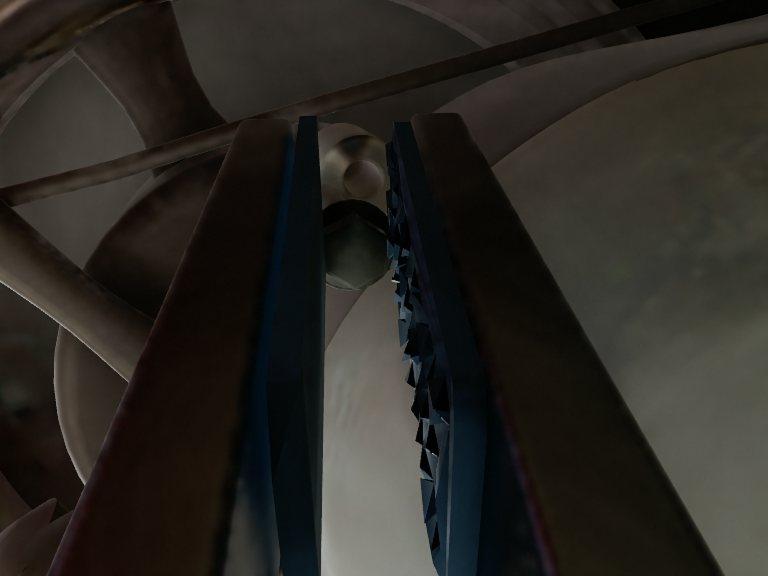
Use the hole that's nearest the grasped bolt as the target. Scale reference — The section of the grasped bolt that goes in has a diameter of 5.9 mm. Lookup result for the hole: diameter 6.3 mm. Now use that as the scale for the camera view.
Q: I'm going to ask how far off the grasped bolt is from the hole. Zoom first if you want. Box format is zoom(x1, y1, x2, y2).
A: zoom(230, 110, 400, 280)
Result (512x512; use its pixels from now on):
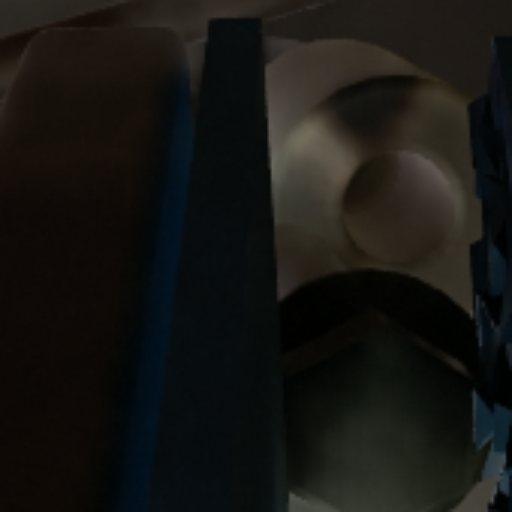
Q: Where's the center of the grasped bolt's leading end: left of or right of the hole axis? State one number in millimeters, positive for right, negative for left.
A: -6.7
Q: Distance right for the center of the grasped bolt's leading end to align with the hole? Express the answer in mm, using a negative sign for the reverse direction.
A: 6.7
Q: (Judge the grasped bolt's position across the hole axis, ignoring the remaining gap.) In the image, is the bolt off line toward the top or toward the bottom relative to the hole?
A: Toward the bottom
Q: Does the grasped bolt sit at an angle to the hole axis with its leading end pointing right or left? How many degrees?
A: 0 deg
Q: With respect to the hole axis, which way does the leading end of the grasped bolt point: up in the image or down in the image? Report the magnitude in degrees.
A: 0 deg
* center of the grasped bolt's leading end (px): (284, 273)
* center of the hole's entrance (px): (399, 209)
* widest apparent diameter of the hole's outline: 114 px
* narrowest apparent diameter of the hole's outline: 110 px
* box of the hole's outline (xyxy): [343, 152, 455, 264]
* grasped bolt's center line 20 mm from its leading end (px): (325, 342)
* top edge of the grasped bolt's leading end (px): (283, 220)
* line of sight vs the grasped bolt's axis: 11 deg
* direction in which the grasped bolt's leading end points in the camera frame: [-0.17, -0.28, 0.95]
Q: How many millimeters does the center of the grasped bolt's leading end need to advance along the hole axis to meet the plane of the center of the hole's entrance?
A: Can't tell exactly when looking along the axis: probably 0 to 13 mm. A look from the side would help.
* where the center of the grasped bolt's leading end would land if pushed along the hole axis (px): (284, 272)
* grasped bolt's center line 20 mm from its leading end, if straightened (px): (326, 344)
